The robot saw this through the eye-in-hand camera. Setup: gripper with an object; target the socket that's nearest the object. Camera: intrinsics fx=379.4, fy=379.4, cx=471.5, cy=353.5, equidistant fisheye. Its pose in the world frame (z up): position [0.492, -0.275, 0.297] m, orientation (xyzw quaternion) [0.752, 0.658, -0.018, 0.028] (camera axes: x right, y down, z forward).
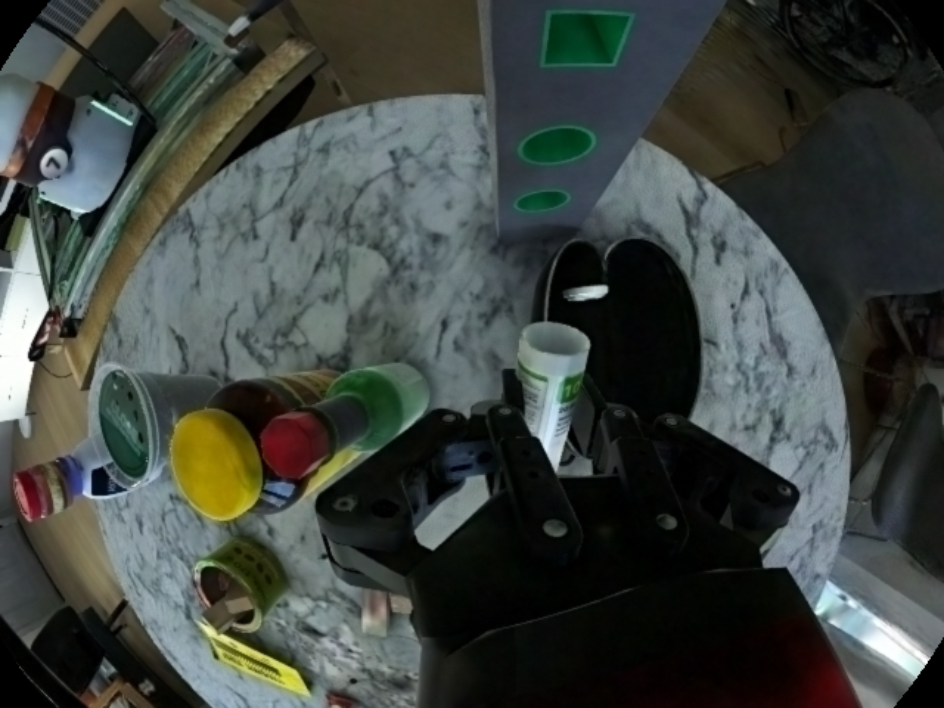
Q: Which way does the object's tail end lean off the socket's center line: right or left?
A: Left

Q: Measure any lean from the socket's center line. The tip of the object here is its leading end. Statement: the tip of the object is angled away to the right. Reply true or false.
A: true

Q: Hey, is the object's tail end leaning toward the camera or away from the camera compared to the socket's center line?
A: Away

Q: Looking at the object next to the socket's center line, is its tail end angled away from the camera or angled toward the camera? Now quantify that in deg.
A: 28° away

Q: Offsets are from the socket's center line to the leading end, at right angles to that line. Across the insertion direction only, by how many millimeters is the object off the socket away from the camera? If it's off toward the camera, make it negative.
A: +2.6 mm

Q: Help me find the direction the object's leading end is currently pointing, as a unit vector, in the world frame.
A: [-0.85, 0.20, 0.50]

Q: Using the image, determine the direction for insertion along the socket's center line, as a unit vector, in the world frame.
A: [-1.00, 0.00, 0.00]

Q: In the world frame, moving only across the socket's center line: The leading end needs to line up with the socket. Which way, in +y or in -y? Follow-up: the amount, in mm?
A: 13.8 mm +y

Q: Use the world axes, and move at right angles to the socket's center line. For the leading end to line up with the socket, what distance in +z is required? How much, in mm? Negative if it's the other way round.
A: 5.5

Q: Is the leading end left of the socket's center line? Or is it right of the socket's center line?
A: Left

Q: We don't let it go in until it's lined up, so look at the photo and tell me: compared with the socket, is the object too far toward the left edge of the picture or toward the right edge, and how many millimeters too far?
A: Toward the left edge, 14.7 mm

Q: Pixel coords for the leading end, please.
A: (555, 337)

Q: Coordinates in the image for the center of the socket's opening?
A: (557, 146)

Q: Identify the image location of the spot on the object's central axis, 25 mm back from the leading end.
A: (546, 388)

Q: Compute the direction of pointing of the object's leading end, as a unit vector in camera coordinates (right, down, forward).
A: [0.05, -0.85, -0.52]

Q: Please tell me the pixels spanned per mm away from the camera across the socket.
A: 1.1

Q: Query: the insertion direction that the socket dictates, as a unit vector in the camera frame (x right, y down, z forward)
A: [-0.13, -0.99, -0.01]

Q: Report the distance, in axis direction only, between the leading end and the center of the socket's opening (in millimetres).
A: 80.1

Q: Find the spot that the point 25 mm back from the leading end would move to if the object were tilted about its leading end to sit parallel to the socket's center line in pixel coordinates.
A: (563, 399)
